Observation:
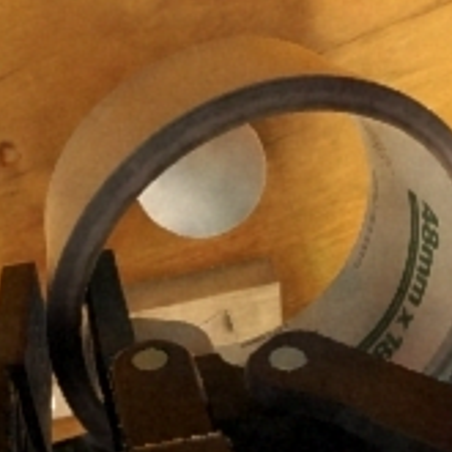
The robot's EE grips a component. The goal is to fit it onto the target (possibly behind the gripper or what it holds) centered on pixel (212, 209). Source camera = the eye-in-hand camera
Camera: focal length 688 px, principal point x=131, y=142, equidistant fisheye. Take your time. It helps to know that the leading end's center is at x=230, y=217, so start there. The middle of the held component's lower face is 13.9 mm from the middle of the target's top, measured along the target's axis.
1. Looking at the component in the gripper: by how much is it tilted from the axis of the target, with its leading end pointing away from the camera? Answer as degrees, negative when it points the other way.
13

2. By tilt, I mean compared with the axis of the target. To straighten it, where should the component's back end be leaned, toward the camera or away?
It should be leaned away from the camera.

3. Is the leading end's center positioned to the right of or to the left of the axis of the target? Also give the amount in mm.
Right, 4 mm

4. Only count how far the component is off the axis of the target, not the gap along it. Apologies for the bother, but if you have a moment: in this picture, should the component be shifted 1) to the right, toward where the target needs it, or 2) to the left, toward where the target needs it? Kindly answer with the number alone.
2
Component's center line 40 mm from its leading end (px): x=282, y=295
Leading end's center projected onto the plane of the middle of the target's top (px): x=218, y=186

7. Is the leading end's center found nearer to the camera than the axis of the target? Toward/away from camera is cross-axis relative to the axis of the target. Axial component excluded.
Yes

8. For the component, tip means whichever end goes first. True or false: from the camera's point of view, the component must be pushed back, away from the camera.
True
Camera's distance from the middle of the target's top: 18.8 cm
